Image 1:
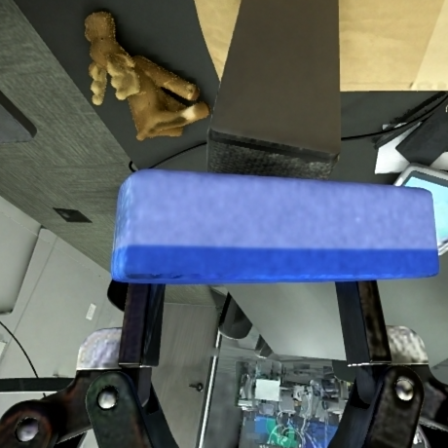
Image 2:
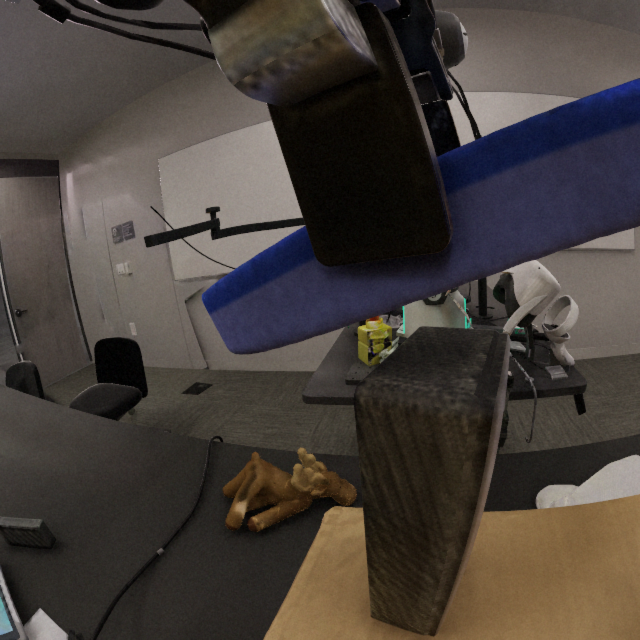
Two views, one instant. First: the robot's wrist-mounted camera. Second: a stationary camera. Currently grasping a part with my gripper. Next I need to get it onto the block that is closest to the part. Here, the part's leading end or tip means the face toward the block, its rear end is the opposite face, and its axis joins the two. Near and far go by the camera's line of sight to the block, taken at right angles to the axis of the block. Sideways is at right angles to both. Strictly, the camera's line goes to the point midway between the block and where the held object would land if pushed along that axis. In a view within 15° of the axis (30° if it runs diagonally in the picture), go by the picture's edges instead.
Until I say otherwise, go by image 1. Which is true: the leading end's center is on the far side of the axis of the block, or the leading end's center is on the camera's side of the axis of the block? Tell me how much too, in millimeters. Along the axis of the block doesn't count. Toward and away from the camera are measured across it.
0.4 mm to the far side

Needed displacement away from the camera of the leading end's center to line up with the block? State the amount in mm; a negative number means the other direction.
-0.4

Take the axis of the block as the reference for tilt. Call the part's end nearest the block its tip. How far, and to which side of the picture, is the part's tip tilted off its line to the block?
7° to the left

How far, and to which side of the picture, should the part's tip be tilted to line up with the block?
7° to the right

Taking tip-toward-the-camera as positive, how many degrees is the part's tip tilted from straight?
18 degrees

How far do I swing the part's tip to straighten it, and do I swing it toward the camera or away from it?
18°, away from the camera

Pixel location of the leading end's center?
(255, 225)

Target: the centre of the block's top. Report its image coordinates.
(268, 171)

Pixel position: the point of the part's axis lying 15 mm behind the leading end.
(255, 267)

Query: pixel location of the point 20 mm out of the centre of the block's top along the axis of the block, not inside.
(262, 214)

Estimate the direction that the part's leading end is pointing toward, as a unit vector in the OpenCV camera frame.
[0.00, -0.98, 0.21]

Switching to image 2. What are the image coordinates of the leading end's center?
(444, 256)

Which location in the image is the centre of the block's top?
(447, 351)

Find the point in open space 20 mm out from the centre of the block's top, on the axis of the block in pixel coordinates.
(445, 276)

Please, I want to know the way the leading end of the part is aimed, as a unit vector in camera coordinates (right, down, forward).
[0.45, 0.87, 0.19]

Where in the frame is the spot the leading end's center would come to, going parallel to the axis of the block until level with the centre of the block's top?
(447, 348)

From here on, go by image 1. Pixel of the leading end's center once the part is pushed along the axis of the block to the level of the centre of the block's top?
(263, 171)
